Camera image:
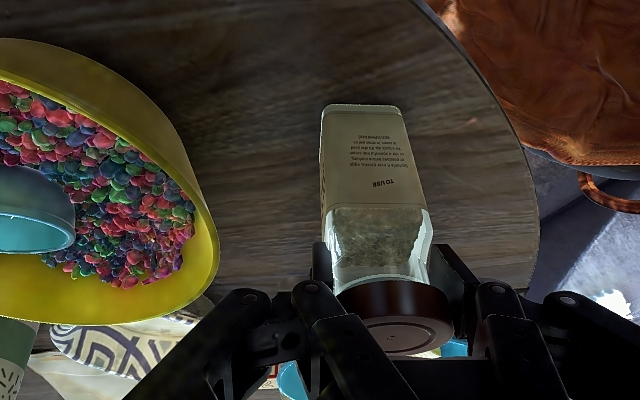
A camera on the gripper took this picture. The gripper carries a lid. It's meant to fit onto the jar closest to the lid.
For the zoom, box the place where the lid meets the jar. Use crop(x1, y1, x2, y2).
crop(290, 190, 500, 400)
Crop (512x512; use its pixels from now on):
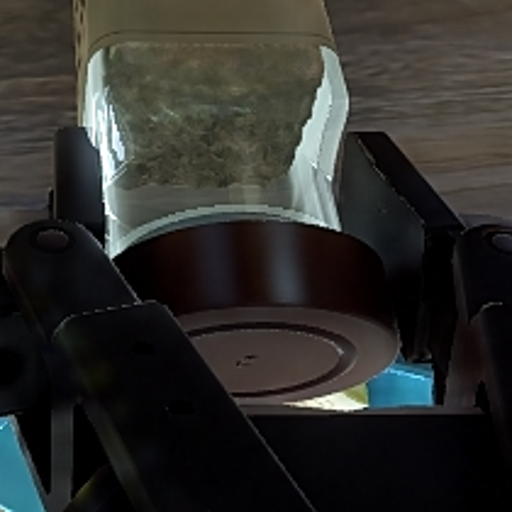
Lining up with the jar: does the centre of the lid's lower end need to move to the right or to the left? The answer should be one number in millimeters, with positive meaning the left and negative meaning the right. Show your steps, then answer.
Leading end at (237, 284), jar at (222, 270)
Gap along the axis ≈ 2.1 mm
Pushed straight on, it lands at (235, 271)
Its miss has a component of 13.1 px to the right
Scale that way ≈ 6.43 px/mm
Offset = 13.1 / 6.43 = 2.0 mm
So: 2.0
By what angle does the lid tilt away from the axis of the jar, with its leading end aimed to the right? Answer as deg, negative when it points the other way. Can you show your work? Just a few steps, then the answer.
Leading end at (237, 284)
10 mm back along its center line: (244, 347)
If it were straight, that would be at (246, 345)
The difference has a component of 2.3 px to the left
At about 6.78 px/mm, that's 2.3 / 6.78 = 0.3 mm
Its tail end leans asin(0.3 / 10) = 2° that way, so its leading end points to the right
So: 2
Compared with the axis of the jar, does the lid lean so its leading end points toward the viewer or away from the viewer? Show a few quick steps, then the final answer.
Leading end at (237, 284)
10 mm back along its center line: (244, 347)
If it were straight, that would be at (246, 345)
The difference has a component of 1.9 px away from the viewer
At about 2.86 px/mm, that's 1.9 / 2.86 = 0.7 mm
Its tail end leans asin(0.7 / 10) = 4° that way, so its leading end points toward the viewer
So: toward
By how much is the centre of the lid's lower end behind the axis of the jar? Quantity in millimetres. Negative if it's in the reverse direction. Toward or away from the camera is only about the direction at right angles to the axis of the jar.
0.8
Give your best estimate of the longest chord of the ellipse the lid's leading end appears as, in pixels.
289 px
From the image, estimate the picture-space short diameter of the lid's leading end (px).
116 px
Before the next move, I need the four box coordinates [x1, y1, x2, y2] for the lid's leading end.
[95, 218, 384, 336]
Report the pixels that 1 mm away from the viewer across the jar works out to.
3.1
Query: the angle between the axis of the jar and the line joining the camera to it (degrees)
62 degrees
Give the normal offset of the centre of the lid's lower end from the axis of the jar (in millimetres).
2.2 mm
